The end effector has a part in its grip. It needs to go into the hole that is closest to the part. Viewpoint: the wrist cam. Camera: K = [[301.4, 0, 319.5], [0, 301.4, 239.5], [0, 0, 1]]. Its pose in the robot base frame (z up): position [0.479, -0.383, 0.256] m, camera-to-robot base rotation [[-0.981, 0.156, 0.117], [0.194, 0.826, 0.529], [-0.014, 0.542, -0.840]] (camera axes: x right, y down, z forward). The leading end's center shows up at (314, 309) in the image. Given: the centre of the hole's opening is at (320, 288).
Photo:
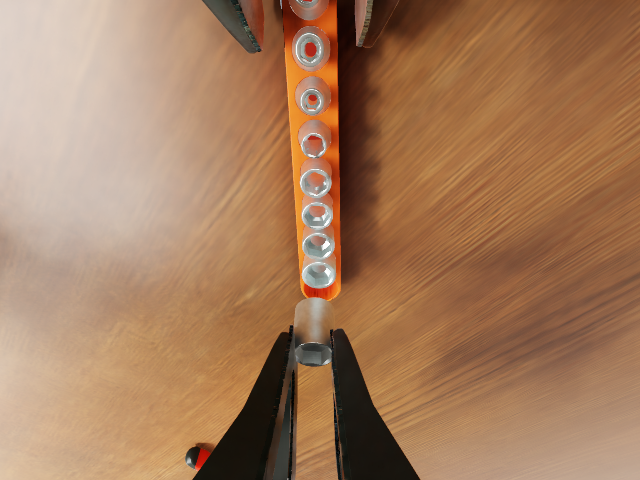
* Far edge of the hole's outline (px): (320, 301)
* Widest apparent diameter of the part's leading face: 39 px
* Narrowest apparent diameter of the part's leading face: 25 px
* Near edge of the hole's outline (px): (321, 275)
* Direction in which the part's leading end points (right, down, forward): [0.01, -0.61, 0.79]
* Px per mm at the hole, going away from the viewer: 1.6
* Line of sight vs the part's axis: 50°
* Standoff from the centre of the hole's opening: 18.0 mm
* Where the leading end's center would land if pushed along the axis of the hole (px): (315, 280)
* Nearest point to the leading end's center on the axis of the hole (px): (320, 317)
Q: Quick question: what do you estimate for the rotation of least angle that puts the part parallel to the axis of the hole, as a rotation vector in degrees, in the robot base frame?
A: [4, -1, 0]
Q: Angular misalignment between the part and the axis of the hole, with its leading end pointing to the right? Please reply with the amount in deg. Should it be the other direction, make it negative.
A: 0
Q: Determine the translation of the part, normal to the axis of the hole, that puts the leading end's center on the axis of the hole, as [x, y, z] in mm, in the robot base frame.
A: [-1.3, 5.1, 0.0]
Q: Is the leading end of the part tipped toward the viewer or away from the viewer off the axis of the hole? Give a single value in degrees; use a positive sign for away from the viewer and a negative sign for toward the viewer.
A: -5
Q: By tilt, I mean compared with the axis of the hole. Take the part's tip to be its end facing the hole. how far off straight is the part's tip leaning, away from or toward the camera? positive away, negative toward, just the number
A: -5°
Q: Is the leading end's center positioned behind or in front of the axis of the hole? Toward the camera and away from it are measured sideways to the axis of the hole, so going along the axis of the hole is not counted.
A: In front
